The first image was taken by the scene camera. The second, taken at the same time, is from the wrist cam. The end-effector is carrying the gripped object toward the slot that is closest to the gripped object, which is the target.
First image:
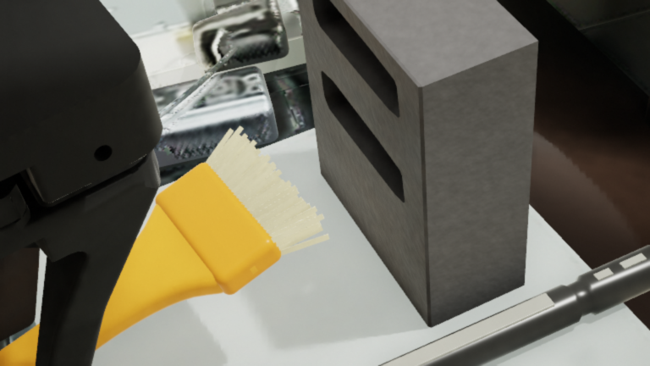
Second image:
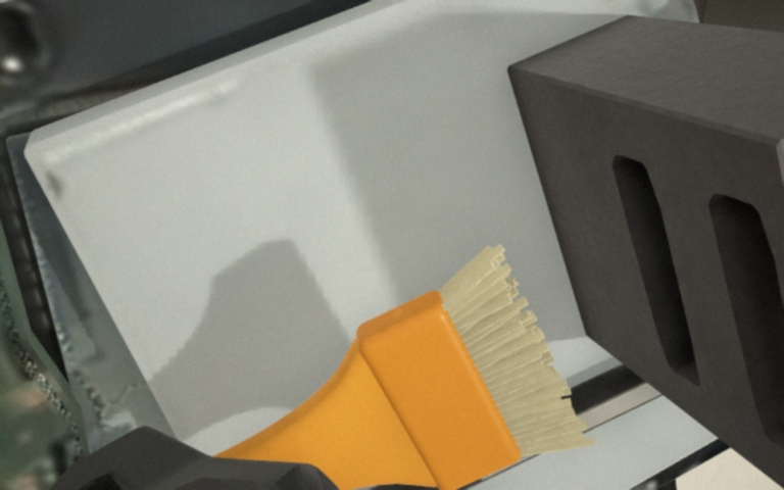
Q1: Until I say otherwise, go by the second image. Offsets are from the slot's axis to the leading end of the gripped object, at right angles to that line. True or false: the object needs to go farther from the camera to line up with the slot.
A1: False

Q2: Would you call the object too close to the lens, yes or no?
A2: No

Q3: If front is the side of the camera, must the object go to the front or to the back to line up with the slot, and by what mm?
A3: To the front, 2 mm.

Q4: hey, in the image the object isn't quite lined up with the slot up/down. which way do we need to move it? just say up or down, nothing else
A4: up

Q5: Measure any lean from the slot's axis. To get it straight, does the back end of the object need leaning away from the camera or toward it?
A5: Toward the camera

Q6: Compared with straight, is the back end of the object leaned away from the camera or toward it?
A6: Away from the camera
